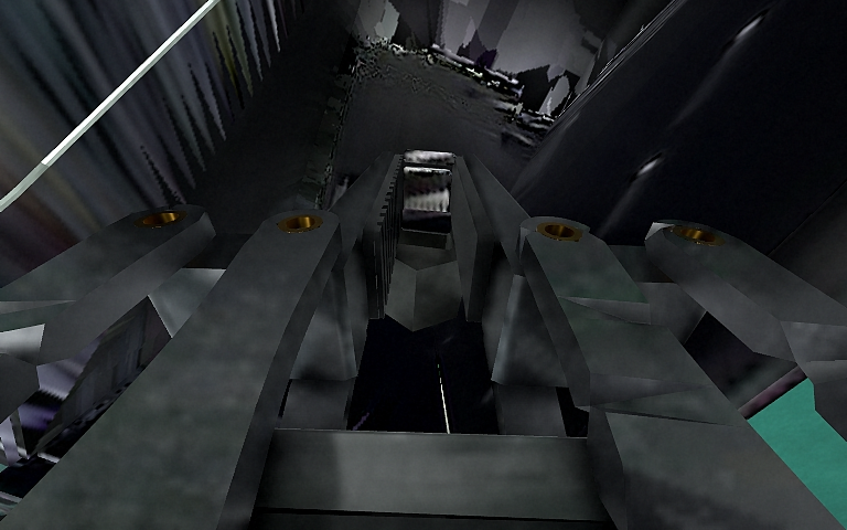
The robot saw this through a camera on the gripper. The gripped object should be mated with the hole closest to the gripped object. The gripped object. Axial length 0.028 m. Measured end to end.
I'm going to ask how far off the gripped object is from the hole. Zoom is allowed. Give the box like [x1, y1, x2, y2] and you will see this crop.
[350, 130, 510, 290]
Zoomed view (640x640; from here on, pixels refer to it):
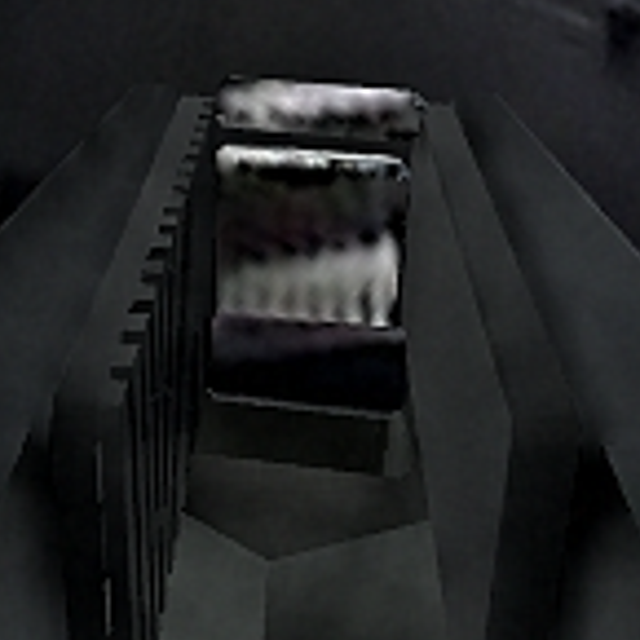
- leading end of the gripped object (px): (299, 396)
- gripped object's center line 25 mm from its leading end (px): (324, 123)
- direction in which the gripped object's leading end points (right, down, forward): [-0.08, 0.89, 0.45]
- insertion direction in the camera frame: [-0.06, 0.73, 0.68]
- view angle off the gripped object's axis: 70°
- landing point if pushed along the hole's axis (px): (298, 417)
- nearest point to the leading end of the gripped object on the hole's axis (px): (298, 394)
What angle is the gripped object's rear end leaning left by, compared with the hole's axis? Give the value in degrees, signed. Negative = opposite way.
0
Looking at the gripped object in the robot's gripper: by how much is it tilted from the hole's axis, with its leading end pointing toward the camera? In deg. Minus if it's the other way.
+17
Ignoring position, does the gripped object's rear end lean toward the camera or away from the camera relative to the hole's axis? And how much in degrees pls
away, 17°
